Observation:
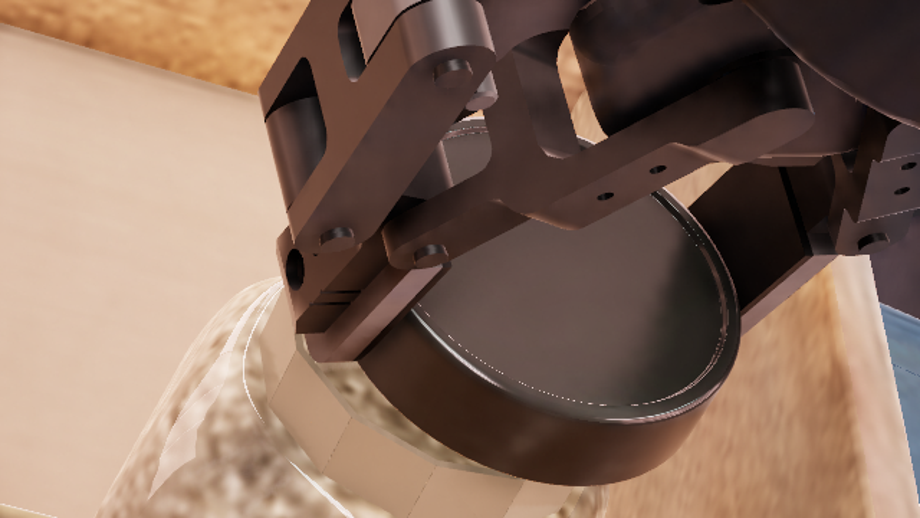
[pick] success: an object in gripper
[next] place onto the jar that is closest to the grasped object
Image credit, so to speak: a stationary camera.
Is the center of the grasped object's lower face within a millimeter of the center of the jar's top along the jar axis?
No

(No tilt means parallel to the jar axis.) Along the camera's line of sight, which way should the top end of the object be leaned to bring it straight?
Away from the camera

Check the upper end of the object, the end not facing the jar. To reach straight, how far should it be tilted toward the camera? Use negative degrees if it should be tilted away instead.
-4°
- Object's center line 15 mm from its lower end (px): (553, 268)
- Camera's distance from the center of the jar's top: 49.8 cm
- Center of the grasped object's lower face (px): (518, 329)
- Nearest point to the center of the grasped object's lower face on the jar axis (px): (469, 314)

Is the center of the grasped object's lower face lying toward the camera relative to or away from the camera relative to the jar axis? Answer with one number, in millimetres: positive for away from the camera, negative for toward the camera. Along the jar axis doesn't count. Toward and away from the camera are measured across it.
+2.9

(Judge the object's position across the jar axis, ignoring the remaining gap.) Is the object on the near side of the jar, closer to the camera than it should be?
No
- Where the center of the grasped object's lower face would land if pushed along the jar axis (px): (502, 358)
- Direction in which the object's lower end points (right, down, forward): [-0.36, 0.66, 0.65]
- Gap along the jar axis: 7.0 mm
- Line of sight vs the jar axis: 52°
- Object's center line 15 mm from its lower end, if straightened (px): (554, 264)
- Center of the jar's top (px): (453, 344)
